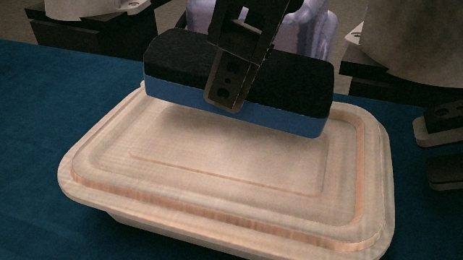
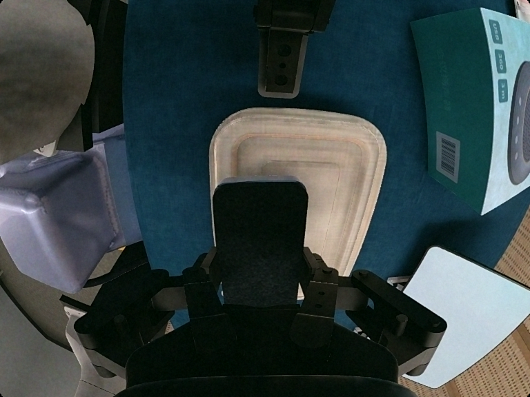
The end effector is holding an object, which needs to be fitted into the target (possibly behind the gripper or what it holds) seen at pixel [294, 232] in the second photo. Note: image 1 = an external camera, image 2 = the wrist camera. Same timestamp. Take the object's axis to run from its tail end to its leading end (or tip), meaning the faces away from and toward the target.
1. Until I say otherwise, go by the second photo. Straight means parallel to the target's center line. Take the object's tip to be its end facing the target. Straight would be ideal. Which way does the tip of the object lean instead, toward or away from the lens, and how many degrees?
Away from the lens, 8°
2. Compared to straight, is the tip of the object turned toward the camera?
No
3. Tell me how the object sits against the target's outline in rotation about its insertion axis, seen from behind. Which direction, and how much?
Counterclockwise, 2 degrees
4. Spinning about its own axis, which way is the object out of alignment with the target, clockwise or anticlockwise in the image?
It's out anticlockwise.
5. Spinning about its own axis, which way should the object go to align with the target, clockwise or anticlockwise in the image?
It should go clockwise.
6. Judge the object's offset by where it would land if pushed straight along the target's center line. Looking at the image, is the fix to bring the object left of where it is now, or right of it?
The fix is to bring it right.
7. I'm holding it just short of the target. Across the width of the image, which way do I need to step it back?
To the right.
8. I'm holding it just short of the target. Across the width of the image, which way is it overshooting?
To the left.
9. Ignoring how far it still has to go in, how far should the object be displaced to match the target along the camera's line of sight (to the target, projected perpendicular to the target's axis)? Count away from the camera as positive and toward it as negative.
-2.6 mm
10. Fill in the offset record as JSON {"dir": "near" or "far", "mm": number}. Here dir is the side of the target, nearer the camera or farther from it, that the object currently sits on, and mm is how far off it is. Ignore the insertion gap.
{"dir": "far", "mm": 2.6}
